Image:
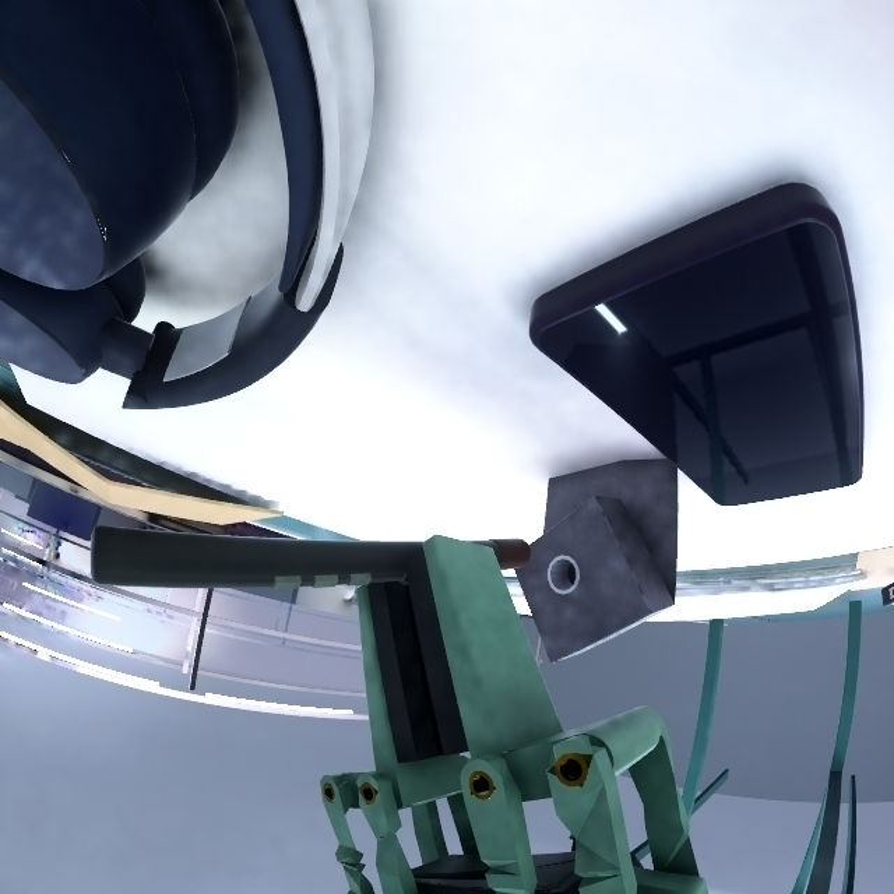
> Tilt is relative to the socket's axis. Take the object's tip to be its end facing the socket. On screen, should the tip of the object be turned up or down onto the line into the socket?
down
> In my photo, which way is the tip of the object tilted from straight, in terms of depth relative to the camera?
Away from the camera
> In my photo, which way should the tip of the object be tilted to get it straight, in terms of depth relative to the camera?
Toward the camera
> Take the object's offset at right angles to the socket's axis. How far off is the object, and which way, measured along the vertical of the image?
10 mm toward the top
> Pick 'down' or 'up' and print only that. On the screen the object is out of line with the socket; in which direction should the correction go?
down
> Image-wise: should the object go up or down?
Down
